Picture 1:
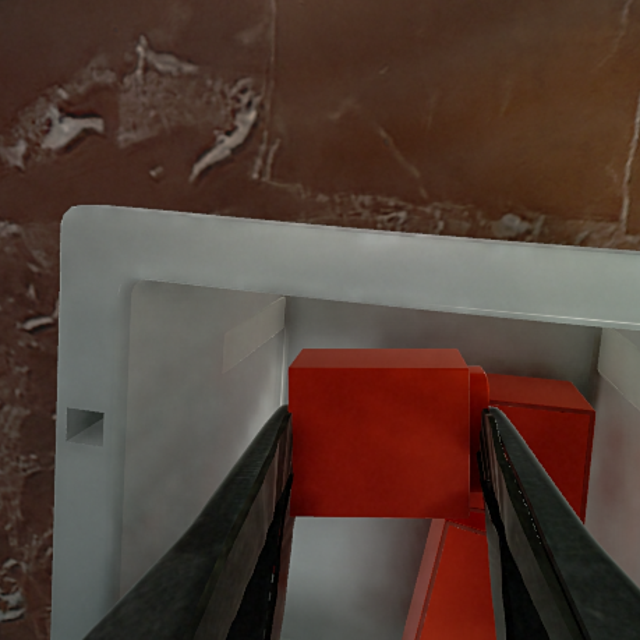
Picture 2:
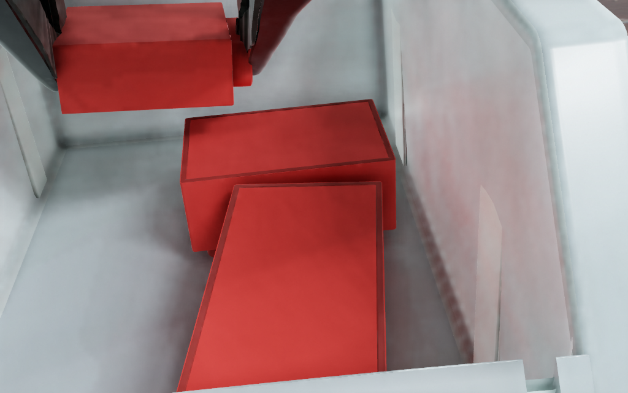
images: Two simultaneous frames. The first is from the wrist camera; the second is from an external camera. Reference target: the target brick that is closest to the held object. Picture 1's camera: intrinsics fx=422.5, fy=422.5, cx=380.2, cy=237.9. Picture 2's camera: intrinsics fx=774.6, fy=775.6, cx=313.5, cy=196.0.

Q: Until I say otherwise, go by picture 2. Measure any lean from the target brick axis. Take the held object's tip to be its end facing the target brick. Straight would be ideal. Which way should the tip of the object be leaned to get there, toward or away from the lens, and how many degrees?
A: Away from the lens, 3°

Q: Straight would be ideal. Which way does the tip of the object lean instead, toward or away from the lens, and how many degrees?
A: Toward the lens, 3°

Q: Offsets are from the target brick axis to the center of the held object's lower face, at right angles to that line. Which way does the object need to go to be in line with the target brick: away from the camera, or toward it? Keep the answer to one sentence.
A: It needs to go toward the camera.

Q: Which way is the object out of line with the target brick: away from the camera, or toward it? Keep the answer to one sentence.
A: It is out of line away from the camera.

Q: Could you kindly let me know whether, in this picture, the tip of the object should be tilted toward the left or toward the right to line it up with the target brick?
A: The tip should be tilted toward the right.

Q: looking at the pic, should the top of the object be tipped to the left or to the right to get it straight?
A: left

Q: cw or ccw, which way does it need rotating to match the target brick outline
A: cw

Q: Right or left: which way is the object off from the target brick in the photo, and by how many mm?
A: Left, 29.7 mm
